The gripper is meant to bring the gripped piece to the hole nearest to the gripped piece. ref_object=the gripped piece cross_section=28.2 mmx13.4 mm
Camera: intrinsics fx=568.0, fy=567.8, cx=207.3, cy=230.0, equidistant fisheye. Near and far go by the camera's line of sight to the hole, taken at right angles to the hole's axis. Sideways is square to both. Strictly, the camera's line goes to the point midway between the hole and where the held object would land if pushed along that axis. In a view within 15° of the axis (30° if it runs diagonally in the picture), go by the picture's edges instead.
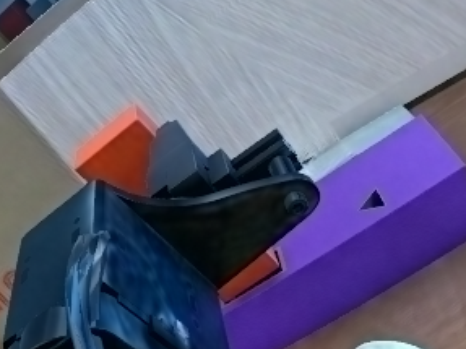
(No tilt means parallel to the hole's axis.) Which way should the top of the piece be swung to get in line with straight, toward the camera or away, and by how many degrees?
Away from the camera, 3.6°

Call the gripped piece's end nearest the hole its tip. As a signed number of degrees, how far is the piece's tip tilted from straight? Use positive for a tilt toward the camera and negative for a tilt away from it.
-3.6°

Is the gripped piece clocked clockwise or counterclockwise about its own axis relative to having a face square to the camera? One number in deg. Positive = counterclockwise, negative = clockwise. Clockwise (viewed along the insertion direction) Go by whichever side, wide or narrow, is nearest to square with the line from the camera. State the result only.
-18.7

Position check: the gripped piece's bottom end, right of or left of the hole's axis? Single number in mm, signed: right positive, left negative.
0

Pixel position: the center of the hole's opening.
(251, 277)

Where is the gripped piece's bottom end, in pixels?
(248, 275)

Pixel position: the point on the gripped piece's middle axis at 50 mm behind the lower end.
(173, 202)

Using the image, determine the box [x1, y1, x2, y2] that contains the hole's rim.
[221, 249, 282, 305]

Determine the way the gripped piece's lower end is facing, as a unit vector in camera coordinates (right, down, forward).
[0.59, 0.58, 0.56]

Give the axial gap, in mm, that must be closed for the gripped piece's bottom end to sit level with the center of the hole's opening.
2 mm

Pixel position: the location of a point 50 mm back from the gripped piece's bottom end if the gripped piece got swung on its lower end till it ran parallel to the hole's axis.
(172, 197)

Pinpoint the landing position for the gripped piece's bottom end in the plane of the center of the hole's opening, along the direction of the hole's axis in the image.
(250, 277)
